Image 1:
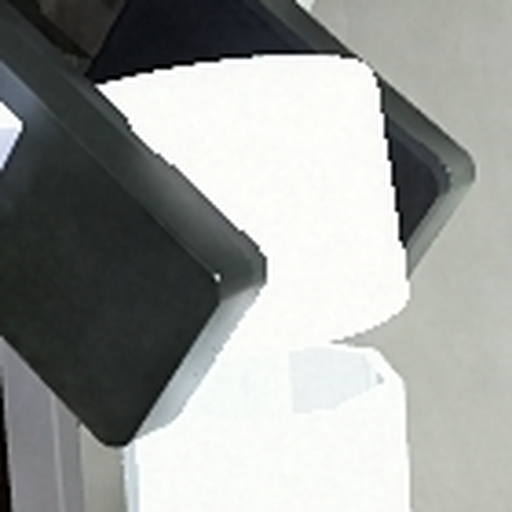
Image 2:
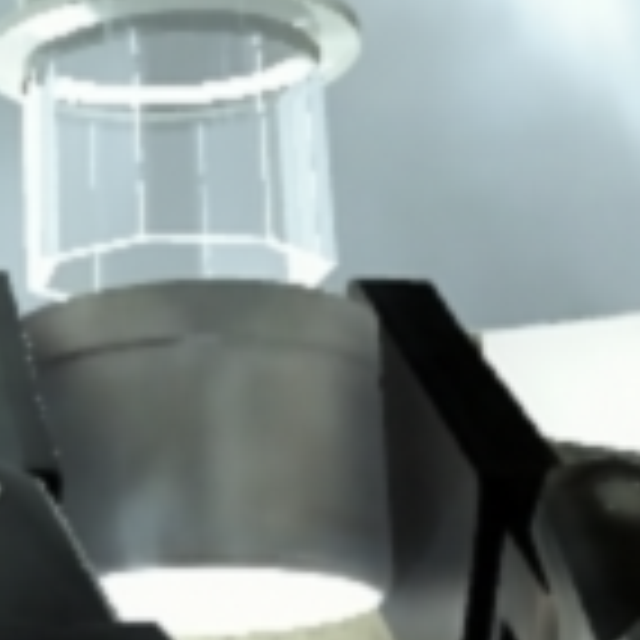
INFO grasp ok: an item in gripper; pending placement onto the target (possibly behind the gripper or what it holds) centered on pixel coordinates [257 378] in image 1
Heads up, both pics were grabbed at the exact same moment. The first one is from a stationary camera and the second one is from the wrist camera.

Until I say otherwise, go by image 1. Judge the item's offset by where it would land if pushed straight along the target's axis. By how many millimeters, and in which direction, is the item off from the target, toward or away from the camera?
1.1 mm away from the camera

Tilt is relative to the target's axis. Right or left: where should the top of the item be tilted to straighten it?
right

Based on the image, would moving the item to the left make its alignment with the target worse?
Yes

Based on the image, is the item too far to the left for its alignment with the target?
Yes

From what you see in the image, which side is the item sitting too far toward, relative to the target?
The left

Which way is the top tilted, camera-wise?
Away from the camera.
